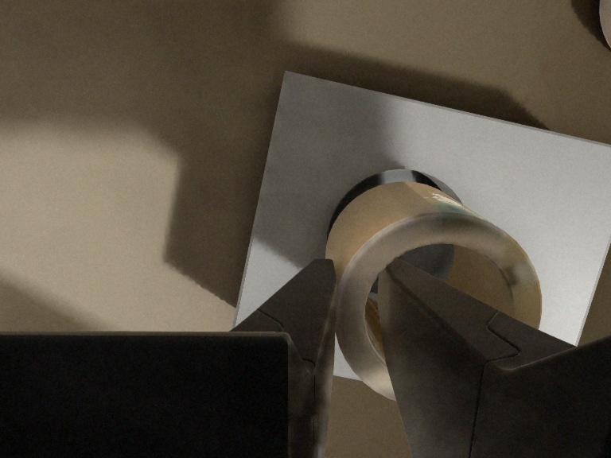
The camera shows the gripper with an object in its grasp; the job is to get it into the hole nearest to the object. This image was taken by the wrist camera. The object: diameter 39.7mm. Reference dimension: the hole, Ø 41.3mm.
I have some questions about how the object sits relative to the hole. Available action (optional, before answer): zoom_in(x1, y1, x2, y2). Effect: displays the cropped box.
zoom_in(230, 90, 550, 410)
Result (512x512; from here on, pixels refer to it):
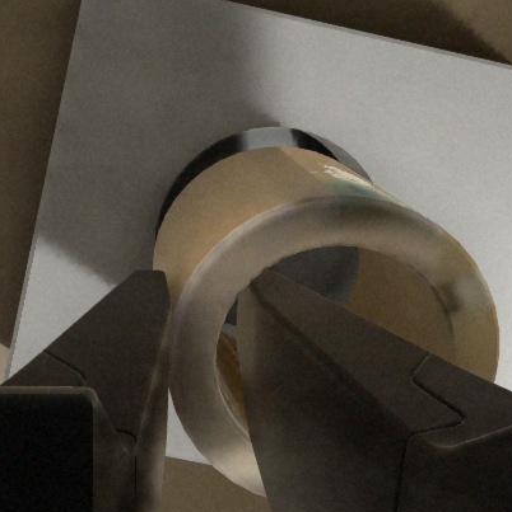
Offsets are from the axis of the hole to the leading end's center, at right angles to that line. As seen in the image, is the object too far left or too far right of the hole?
Too far left
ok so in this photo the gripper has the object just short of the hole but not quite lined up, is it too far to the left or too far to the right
too far to the left
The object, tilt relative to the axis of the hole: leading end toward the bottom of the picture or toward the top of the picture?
up
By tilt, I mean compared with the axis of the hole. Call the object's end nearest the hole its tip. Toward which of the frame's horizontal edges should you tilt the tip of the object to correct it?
Toward the bottom edge
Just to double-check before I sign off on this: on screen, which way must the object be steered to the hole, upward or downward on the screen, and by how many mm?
Upward, 1.5 mm
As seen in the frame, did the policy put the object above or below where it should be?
Below
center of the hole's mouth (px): (271, 243)
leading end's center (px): (273, 266)
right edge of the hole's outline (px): (387, 243)
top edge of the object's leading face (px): (278, 146)
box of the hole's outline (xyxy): [155, 127, 387, 354]
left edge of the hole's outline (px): (154, 244)
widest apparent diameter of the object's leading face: 244 px
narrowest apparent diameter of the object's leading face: 229 px
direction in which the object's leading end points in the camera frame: [0.00, -0.23, 0.97]
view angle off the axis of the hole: 16°
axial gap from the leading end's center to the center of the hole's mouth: 11.5 mm
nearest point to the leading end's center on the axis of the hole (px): (284, 257)
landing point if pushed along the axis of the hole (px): (261, 251)
